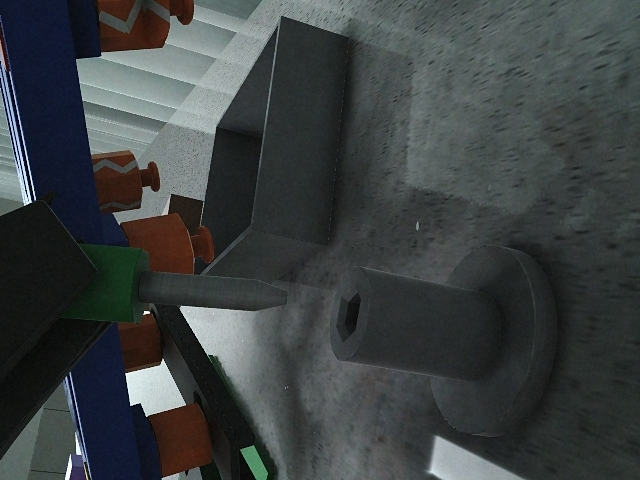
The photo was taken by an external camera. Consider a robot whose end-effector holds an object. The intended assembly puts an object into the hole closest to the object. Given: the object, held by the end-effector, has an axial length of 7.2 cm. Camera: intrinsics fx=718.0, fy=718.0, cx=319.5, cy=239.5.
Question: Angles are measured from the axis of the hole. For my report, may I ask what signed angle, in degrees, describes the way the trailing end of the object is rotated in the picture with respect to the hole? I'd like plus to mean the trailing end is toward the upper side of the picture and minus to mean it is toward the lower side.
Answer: -6°

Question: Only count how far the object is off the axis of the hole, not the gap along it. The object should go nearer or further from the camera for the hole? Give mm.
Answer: Further, 2 mm.

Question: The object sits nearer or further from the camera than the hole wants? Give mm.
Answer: Nearer, 2 mm.

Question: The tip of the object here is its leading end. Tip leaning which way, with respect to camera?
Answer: Toward the camera.

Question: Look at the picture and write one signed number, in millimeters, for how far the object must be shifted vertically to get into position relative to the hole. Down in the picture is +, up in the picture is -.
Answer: +1 mm

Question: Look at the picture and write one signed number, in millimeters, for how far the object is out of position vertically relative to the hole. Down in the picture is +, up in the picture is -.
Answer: -1 mm

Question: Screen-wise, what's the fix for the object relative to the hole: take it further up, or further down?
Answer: Take it further down on the screen.
